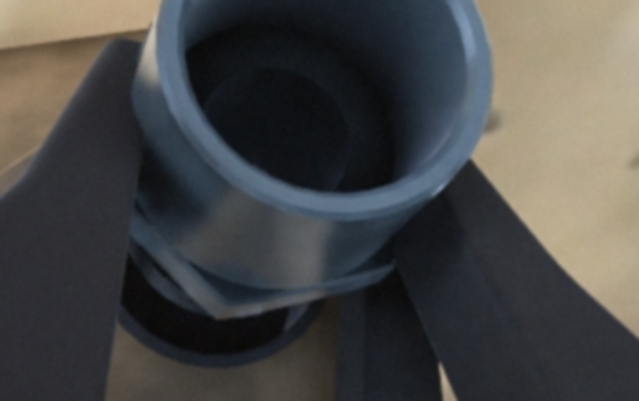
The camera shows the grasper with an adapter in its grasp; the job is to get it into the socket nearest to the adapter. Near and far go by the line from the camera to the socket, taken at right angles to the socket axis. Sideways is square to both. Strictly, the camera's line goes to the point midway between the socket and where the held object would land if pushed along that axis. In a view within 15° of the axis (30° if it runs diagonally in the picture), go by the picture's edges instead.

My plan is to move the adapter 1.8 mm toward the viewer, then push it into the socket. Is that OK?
Yes. It's already straight, so go ahead.
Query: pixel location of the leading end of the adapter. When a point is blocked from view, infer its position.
(224, 217)
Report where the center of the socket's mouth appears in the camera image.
(214, 244)
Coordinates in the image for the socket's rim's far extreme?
(264, 154)
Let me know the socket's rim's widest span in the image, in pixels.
224
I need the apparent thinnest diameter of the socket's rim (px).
210
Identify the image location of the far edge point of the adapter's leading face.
(270, 134)
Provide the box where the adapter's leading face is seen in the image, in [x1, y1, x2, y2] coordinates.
[120, 121, 325, 319]
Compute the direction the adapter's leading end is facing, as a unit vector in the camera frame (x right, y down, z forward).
[-0.26, 0.34, 0.90]
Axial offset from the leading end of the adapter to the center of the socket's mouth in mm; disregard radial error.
3.2 mm
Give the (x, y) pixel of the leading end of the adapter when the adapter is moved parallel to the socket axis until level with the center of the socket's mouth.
(219, 227)
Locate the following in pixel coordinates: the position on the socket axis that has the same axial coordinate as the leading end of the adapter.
(220, 235)
